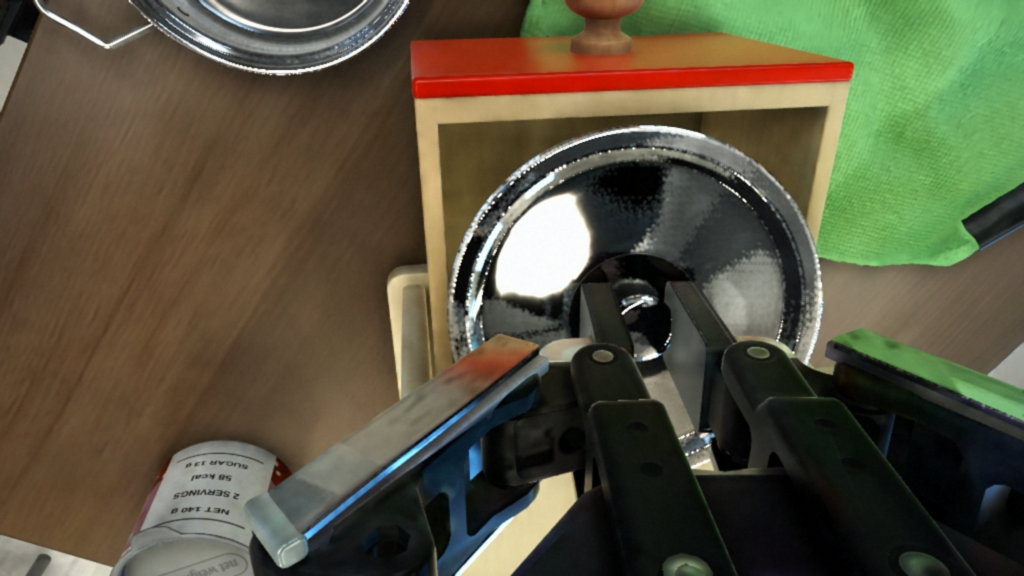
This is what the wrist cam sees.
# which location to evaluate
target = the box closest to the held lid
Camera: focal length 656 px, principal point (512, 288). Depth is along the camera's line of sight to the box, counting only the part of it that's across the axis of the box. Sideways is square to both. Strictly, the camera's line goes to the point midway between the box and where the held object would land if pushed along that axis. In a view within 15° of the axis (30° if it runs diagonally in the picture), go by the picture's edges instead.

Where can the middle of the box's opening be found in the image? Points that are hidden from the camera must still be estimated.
(625, 308)
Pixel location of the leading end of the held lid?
(632, 313)
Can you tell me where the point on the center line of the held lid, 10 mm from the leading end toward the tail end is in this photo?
(639, 326)
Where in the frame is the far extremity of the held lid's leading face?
(704, 433)
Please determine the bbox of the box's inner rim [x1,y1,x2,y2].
[436, 105, 829, 473]
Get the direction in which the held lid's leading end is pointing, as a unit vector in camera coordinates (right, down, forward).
[0.00, -0.30, 0.96]
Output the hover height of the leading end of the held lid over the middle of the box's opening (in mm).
14.4 mm
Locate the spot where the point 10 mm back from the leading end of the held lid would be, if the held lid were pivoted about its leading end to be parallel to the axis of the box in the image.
(643, 332)
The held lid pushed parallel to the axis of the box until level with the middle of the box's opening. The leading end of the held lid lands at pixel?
(617, 289)
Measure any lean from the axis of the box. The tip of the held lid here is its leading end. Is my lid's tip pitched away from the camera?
Yes.
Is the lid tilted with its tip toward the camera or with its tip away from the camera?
It's tilted 13° with its tip away from the camera.
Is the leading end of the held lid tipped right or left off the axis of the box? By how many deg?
right, 1°
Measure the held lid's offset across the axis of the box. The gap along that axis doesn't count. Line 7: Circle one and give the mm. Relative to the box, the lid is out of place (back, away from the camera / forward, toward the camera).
Forward, toward the camera, 7.3 mm
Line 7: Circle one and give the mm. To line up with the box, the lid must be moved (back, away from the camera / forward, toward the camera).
Back, away from the camera, 7.3 mm
